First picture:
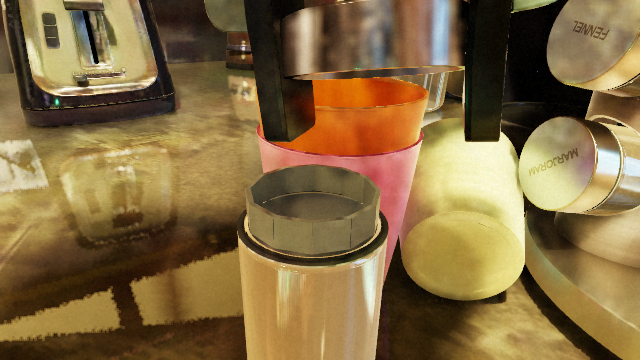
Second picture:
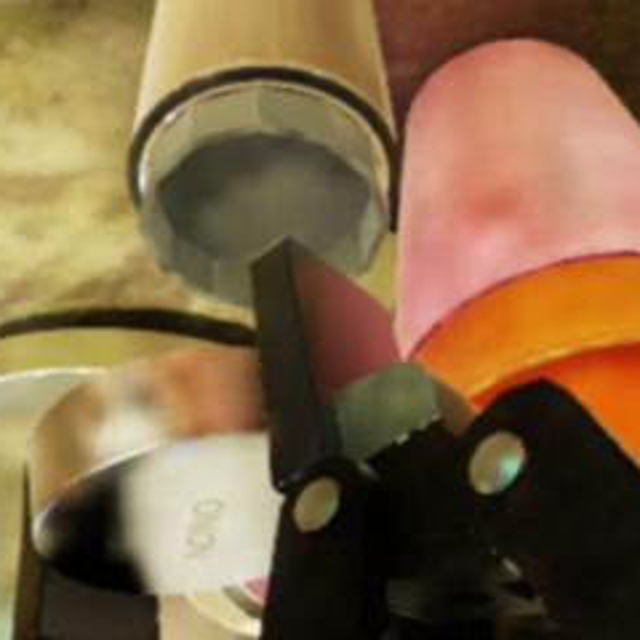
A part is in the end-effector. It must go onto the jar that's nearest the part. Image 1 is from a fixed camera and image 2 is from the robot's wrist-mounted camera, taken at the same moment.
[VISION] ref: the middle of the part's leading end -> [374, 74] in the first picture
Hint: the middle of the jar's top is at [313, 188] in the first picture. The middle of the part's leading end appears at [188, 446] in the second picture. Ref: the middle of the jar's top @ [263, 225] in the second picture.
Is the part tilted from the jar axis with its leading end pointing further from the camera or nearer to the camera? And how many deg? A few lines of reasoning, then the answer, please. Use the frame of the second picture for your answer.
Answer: Leading end at [188, 446]
10 mm back along its center line: [199, 510]
If it were straight, that would be at [183, 510]
The difference has a component of 1.0 px further from the camera
At about 3.8 px/mm, that's 1.0 / 3.8 = 0.3 mm
Its back end leans asin(0.3 / 10) = 2° that way, so its leading end points nearer to the camera
Final answer: nearer, 2°
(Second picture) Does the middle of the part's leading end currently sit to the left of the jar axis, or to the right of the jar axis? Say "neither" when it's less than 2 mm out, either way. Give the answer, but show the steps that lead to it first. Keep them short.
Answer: Leading end at [188, 446], jar at [263, 225]
Gap along the axis ≈ 32.0 mm
Pushed straight on, it lands at [200, 276]
Its miss has a component of 60.5 px to the left
Scale that way ≈ 6.55 px/mm
Offset = 60.5 / 6.55 = 9.2 mm
Final answer: left
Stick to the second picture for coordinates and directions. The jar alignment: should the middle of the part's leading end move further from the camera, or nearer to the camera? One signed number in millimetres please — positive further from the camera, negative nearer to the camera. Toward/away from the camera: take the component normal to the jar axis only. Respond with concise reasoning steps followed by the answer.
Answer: The second picture: leading end at [188, 446], jar at [263, 225]
The first picture: leading end at [374, 74], jar at [313, 188]
Let g be the gap along the axis, d the offset away from the second picture's camera, and s the offset to the right in the second picture
s ≈ -9.2 mm
In the second picture it looks 29.7 mm out along the axis: 0.68 g + 0.73 d + 0.04 s = 29.7
In the first picture it looks 14.3 mm across the axis (right is positive): 0.91 d - 0.41 s = 14.3
Solving: g = 31.8 mm, d = 11.6 mm
Final answer: -11.6
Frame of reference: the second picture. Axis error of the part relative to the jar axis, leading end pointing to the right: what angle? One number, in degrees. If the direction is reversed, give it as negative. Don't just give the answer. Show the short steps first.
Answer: Leading end at [188, 446]
10 mm back along its center line: [199, 510]
If it were straight, that would be at [183, 510]
The difference has a component of 16.5 px to the right
At about 7.72 px/mm, that's 16.5 / 7.72 = 2.1 mm
Its back end leans asin(2.1 / 10) = 12° that way, so its leading end points to the left
Final answer: -12
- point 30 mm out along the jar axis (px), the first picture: [314, 79]
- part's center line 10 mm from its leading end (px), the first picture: [373, 29]
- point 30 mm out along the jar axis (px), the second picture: [261, 386]
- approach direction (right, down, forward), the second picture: [0.06, -0.76, 0.64]
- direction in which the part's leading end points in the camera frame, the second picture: [-0.16, -0.77, 0.62]
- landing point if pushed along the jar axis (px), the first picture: [366, 195]
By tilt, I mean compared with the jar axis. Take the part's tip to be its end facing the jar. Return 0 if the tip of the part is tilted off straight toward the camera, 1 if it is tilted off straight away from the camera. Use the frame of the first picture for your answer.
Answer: 0
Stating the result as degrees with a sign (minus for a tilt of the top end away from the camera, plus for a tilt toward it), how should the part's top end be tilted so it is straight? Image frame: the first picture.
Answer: +12°
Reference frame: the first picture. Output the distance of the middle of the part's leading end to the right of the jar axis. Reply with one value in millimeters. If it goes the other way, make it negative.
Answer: 14.5
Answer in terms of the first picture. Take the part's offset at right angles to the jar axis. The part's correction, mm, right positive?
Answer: -14.5 mm
